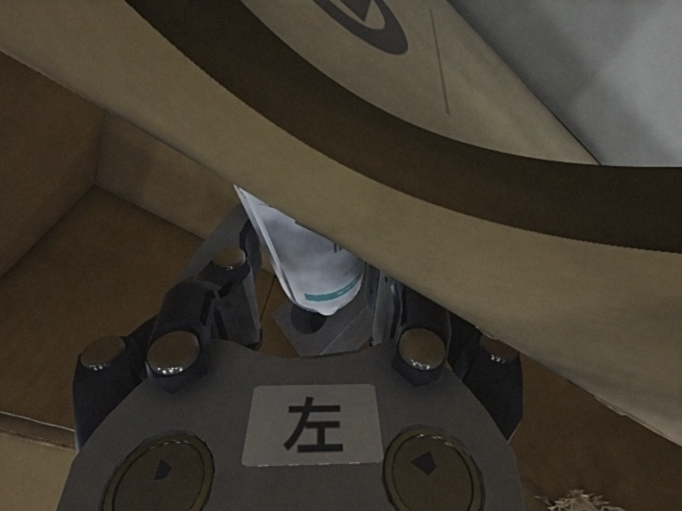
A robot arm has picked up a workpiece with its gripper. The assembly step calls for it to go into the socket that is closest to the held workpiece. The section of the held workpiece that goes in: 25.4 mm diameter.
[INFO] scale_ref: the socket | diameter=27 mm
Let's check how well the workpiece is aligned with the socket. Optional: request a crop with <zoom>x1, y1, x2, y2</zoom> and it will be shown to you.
<zoom>160, 160, 390, 390</zoom>
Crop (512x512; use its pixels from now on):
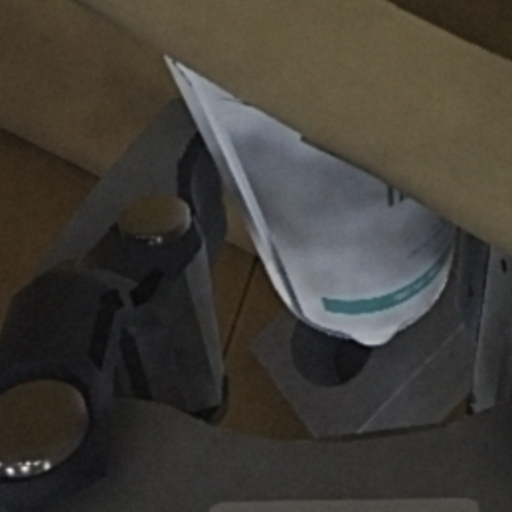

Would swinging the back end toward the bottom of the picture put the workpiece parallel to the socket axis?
yes

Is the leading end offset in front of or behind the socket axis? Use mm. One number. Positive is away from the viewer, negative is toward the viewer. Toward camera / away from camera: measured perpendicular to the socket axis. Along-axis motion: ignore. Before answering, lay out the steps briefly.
Leading end at (372, 320), socket at (331, 340)
Gap along the axis ≈ 6.3 mm
Pushed straight in, it lands at (381, 325)
Its miss has a component of 39.7 px toward the viewer
Scale that way ≈ 3.05 px/mm
Offset = 39.7 / 3.05 = 13.0 mm
Final answer: -13.0

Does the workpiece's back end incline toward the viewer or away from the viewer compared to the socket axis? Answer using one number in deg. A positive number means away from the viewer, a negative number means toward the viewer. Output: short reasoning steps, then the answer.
Leading end at (372, 320)
50 mm back along its center line: (361, 250)
If it were straight, that would be at (275, 271)
The difference has a component of 59.0 px toward the viewer
At about 3.82 px/mm, that's 59.0 / 3.82 = 15.4 mm
Its back end leans asin(15.4 / 50) = 18° that way, so its leading end points away from the viewer
Final answer: -18
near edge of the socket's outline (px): (369, 357)
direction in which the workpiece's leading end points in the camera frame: [0.01, 0.43, 0.90]
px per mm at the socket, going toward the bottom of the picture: 3.5
